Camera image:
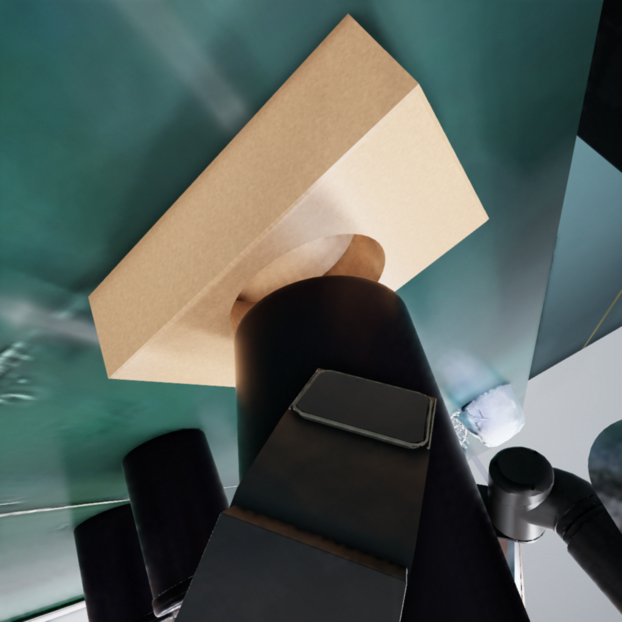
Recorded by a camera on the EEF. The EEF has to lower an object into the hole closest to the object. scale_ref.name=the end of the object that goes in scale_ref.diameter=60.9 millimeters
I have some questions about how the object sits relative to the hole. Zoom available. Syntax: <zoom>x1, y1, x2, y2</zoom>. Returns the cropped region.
<zoom>80, 130, 450, 500</zoom>
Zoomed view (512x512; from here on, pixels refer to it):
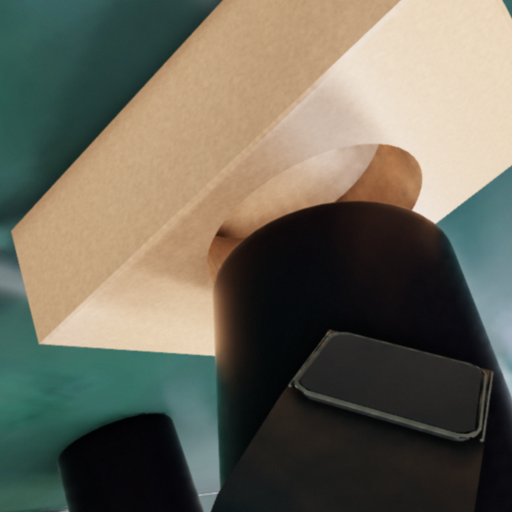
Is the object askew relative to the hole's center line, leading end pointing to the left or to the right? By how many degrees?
13° right
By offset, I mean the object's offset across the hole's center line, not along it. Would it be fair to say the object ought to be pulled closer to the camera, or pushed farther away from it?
pushed
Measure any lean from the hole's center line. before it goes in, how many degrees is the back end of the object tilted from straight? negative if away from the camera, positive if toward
+14°
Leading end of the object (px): x=335, y=286
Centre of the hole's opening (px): x=319, y=230
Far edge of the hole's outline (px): x=341, y=273
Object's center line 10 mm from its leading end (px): x=342, y=319
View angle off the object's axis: 54°
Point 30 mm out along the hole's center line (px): x=371, y=324
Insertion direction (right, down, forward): [-0.43, -0.78, 0.46]
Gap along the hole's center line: 17 mm
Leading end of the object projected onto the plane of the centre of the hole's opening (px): x=306, y=234
